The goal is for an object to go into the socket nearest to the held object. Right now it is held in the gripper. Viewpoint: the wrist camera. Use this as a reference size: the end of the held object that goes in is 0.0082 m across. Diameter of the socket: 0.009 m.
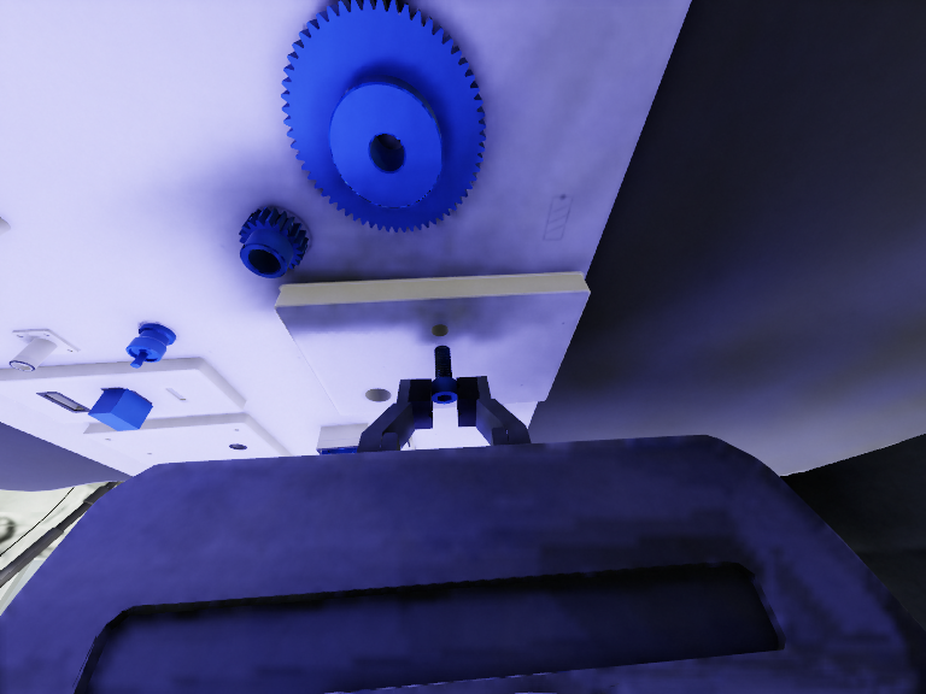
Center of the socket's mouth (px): (439, 330)
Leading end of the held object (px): (442, 349)
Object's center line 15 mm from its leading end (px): (443, 374)
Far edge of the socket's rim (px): (440, 336)
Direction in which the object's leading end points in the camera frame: [-0.07, -0.81, 0.58]
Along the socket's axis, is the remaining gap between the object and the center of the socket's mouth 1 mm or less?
No
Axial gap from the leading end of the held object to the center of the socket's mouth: 0.009 m
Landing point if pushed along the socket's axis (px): (441, 336)
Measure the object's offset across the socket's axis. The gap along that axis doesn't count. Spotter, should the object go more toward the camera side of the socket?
Yes
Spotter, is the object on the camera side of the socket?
No
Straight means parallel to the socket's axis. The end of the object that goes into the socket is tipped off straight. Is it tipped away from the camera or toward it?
toward
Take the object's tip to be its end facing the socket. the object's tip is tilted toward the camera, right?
yes
